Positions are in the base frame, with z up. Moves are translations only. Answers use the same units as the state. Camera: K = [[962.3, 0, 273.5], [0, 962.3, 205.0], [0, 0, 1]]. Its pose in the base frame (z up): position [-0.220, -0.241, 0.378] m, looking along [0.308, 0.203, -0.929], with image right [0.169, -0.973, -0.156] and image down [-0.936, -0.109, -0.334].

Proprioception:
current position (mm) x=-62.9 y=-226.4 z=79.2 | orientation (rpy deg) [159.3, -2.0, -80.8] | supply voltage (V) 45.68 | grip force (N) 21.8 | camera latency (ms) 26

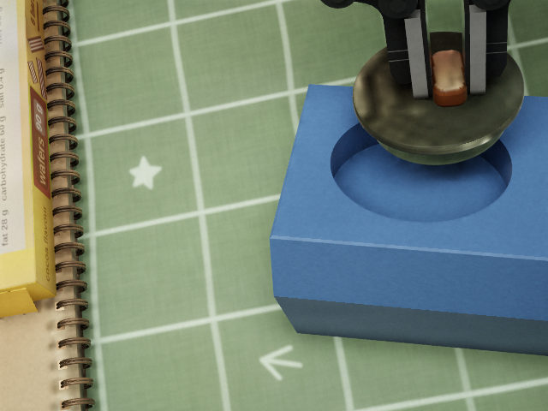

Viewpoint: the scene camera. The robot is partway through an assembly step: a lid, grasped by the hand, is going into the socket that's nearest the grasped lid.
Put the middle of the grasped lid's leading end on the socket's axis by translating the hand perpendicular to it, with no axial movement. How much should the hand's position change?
x=-16.2 y=4.0 z=9.2
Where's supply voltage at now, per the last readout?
45.68 V
